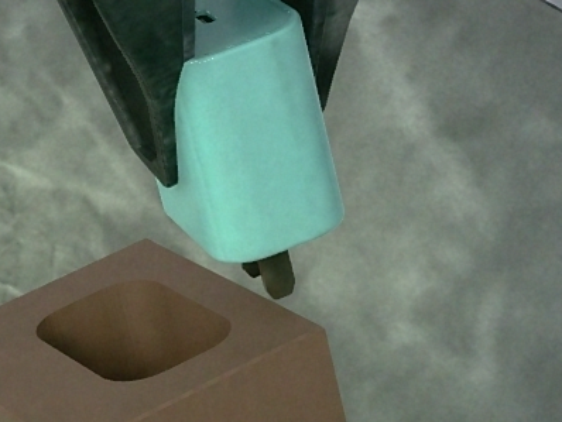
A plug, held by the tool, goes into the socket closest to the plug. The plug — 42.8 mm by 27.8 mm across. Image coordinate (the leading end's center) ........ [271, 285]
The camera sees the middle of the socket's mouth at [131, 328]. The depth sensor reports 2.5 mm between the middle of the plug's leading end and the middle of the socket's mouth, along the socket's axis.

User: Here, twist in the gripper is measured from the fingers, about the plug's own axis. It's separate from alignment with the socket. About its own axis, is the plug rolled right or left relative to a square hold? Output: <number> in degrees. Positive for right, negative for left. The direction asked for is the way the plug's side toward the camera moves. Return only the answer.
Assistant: -11.5
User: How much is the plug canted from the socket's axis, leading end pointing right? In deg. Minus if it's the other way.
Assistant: 0.5
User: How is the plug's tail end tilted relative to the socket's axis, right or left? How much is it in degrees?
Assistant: Left, 0.5°
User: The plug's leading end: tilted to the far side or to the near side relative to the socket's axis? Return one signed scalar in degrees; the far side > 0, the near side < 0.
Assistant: 0.2
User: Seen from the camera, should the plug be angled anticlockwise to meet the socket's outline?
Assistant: Yes
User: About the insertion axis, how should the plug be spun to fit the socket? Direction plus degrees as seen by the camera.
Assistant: CCW 11.3°
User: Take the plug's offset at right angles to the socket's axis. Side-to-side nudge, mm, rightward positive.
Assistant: -29 mm
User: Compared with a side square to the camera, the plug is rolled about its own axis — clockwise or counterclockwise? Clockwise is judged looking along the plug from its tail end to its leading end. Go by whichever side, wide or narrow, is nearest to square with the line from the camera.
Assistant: Counterclockwise
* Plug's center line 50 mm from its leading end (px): [213, 54]
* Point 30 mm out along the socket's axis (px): [95, 194]
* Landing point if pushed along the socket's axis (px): [273, 296]
